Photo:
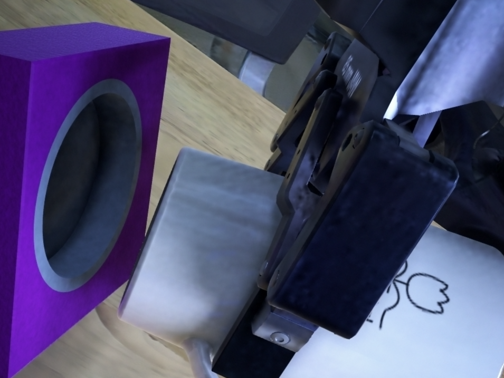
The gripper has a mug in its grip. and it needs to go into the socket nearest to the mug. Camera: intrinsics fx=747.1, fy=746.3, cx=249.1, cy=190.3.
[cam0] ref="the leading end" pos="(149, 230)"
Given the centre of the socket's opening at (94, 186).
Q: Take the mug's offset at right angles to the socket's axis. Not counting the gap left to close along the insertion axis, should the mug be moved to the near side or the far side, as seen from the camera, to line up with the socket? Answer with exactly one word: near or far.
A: far
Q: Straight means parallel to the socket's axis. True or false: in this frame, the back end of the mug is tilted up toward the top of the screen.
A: False
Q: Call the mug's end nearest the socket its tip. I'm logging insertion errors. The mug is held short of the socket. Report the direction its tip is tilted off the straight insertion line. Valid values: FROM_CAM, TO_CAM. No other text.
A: TO_CAM
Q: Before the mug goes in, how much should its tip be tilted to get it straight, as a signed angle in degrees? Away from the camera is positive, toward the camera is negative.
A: +20.6°
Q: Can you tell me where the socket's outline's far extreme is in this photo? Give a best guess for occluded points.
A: (128, 197)
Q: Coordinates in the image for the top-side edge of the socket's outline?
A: (120, 95)
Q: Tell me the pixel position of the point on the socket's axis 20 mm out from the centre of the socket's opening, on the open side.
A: (142, 198)
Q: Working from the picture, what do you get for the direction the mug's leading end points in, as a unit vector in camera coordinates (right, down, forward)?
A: [-0.92, -0.36, -0.12]
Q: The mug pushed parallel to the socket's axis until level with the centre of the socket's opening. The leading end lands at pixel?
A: (84, 212)
